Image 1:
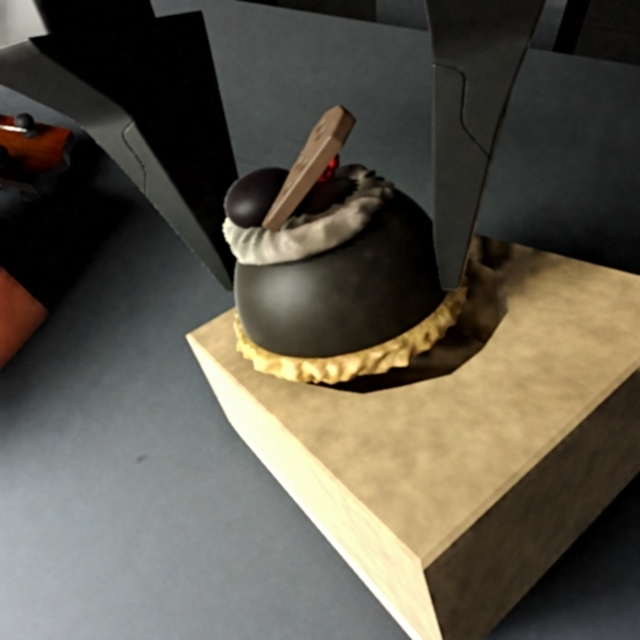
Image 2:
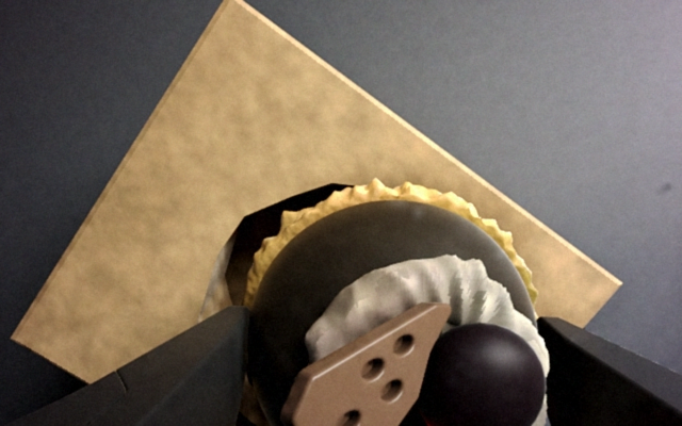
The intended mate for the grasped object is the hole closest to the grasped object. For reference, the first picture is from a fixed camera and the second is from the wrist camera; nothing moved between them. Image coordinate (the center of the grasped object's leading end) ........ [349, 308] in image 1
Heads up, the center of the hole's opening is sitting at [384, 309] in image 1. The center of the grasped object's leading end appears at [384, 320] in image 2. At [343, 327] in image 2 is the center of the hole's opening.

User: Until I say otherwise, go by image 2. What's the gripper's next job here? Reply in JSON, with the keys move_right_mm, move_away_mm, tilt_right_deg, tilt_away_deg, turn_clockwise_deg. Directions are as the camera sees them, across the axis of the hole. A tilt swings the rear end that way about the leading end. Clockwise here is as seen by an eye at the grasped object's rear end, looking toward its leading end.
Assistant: {"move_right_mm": -9.2, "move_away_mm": 1.5, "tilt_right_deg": 0, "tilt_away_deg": 1, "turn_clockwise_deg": 0}
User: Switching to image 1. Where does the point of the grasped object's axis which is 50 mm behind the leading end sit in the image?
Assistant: [298, 131]
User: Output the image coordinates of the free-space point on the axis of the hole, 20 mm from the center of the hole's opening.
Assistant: [369, 247]
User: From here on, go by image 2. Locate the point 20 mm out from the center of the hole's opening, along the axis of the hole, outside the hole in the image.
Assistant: [345, 373]
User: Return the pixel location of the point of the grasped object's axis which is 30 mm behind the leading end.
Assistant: [401, 396]
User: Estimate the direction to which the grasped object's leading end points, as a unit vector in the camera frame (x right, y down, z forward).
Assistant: [-0.02, -0.22, 0.97]
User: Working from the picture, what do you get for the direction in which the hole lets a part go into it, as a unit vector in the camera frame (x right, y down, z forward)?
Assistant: [-0.01, -0.23, 0.97]
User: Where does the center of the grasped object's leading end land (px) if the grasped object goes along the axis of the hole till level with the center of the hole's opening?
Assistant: [383, 315]
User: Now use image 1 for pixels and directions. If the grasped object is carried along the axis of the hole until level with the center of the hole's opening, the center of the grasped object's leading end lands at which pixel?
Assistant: [351, 316]
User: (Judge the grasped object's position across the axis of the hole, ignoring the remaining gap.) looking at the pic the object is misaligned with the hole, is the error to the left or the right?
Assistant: to the left
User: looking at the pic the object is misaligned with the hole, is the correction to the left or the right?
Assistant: to the right
